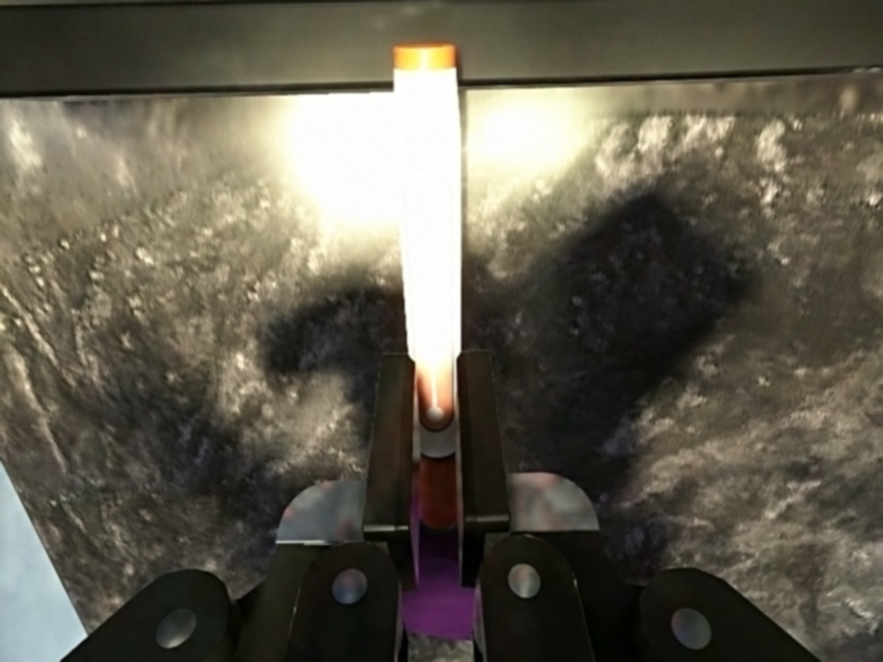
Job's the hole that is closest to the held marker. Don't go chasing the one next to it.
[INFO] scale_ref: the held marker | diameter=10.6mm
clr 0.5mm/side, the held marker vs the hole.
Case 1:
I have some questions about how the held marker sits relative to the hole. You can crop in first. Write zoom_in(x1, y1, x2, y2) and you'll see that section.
zoom_in(360, 400, 540, 580)
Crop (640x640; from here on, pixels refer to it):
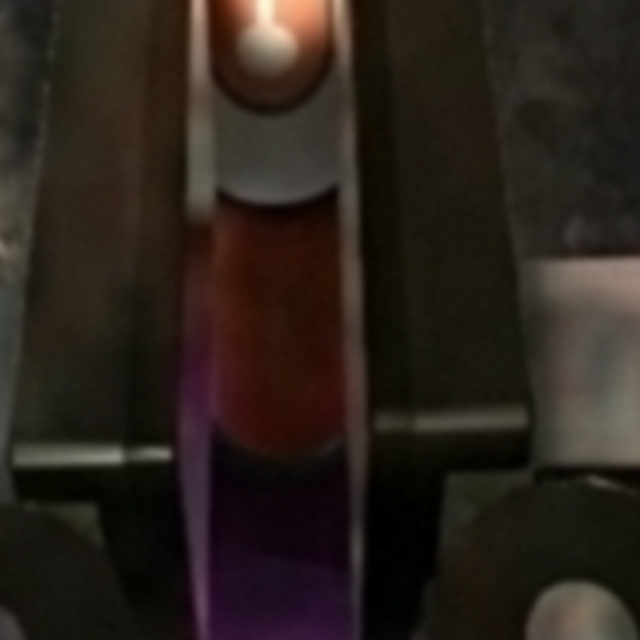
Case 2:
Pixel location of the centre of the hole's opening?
(274, 389)
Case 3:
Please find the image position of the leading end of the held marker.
(284, 395)
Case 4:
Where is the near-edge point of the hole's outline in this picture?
(255, 462)
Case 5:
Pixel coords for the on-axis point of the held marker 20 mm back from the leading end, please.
(277, 187)
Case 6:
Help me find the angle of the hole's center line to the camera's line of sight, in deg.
35
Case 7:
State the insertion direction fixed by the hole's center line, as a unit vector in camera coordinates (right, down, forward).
[-0.16, 0.80, 0.57]
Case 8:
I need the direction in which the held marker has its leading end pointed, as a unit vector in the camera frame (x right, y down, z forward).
[0.02, 0.84, 0.54]
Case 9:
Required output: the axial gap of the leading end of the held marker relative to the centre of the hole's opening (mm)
2.0
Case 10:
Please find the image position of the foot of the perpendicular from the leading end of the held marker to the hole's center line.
(279, 372)
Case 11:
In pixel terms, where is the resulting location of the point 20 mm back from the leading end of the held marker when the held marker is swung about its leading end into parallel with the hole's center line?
(337, 203)
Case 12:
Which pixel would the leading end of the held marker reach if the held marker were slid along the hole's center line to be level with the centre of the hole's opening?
(280, 412)
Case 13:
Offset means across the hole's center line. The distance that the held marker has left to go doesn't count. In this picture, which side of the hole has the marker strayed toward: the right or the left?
It has strayed toward the right.
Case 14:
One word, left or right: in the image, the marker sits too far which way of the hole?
right
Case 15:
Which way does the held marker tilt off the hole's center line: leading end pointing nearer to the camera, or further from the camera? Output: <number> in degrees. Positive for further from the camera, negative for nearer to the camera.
-1
